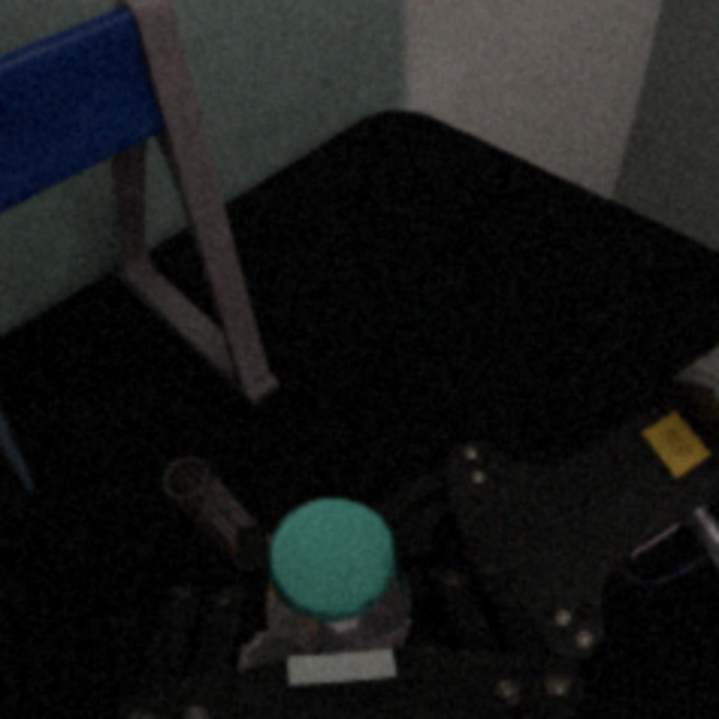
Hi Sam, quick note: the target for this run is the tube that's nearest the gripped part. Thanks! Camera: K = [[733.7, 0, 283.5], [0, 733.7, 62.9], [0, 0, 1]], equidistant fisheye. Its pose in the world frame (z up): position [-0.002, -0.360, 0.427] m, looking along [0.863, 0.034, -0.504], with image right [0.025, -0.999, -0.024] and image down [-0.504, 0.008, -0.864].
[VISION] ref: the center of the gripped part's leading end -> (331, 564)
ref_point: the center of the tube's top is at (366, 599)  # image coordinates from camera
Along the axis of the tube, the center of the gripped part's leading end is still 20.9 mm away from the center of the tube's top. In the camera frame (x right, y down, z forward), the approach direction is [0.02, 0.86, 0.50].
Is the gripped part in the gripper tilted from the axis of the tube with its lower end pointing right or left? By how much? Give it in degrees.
1.3 deg left
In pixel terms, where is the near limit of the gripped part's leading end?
(321, 622)
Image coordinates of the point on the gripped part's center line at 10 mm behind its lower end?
(331, 557)
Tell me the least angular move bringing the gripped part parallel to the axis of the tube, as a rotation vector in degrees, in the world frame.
[0, 10, 0]
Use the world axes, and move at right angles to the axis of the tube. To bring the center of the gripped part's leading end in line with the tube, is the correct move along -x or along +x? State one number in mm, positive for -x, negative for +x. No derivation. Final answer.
4
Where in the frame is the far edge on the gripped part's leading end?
(340, 507)
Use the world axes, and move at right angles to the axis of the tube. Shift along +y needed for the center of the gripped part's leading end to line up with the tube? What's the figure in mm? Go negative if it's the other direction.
-11
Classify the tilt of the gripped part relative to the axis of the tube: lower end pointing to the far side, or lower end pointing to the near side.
far side
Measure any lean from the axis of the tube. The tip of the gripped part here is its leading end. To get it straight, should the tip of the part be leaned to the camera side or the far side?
Lean it 10.3° to the camera side.
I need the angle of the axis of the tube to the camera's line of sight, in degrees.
18.2
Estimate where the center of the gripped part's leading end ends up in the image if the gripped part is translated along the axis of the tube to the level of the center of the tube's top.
(329, 587)
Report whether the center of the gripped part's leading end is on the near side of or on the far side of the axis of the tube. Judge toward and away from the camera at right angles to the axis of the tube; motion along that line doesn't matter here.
far side
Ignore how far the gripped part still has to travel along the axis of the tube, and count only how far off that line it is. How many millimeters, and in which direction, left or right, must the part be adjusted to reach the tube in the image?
11 mm, right
